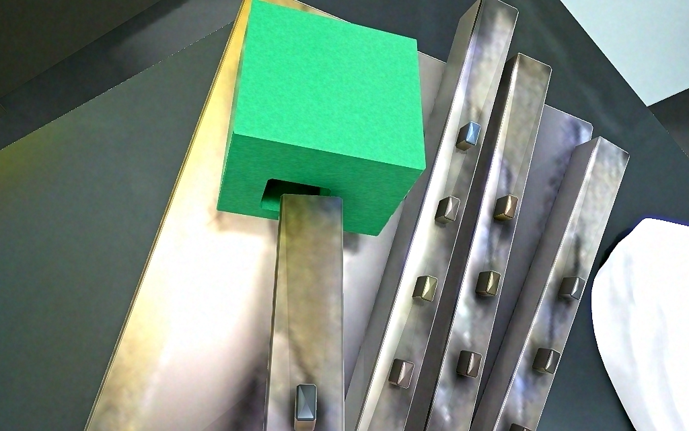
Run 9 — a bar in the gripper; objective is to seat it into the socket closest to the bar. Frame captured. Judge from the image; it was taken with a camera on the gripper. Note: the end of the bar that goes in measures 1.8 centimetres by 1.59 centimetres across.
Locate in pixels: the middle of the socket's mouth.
(294, 198)

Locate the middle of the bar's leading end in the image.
(310, 209)

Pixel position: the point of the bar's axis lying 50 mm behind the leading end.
(305, 369)

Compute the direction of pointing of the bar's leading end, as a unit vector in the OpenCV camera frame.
[-0.01, -0.79, 0.61]

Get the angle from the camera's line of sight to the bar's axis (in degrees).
52°

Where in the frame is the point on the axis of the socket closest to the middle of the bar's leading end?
(293, 209)

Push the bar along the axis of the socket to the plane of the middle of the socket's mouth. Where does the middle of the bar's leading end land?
(311, 199)

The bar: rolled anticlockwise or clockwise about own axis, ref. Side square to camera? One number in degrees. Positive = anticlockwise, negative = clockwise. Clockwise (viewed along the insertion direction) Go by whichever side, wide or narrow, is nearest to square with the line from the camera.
-2

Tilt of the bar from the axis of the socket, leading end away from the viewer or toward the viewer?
Away

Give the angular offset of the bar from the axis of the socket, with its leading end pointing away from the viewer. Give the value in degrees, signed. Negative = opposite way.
6

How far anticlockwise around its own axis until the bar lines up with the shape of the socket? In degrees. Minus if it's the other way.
-11

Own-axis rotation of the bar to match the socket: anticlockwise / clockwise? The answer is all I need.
Clockwise
